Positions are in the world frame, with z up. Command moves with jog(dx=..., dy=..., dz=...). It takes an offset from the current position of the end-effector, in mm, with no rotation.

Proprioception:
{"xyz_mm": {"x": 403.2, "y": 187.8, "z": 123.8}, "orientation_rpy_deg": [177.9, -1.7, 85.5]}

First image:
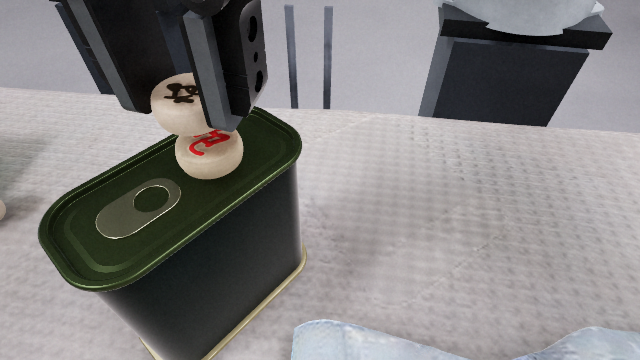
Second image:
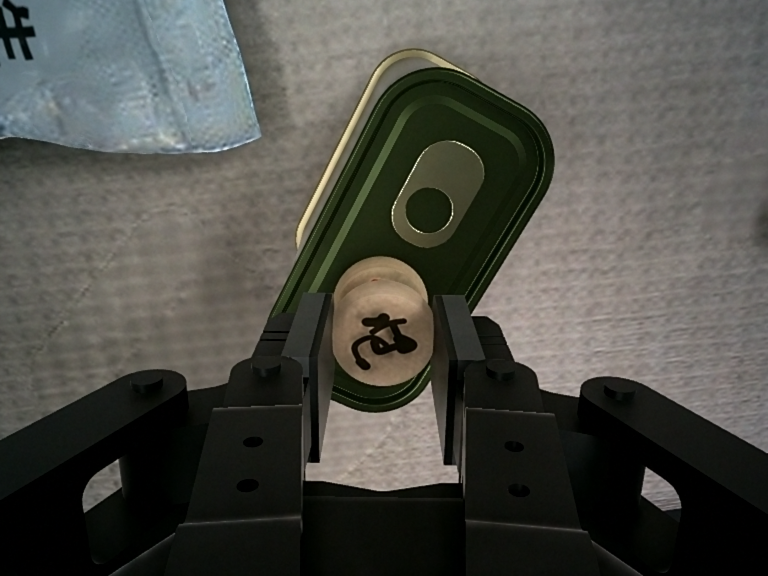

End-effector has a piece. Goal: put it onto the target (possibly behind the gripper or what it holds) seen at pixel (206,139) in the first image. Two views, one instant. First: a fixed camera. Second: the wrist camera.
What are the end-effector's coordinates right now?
{"x": 403.2, "y": 187.8, "z": 123.8}
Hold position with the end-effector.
jog(dx=0.0, dy=0.0, dz=0.0)
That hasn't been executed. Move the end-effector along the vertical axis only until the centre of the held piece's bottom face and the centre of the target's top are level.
jog(dx=0.0, dy=0.0, dz=-12.3)
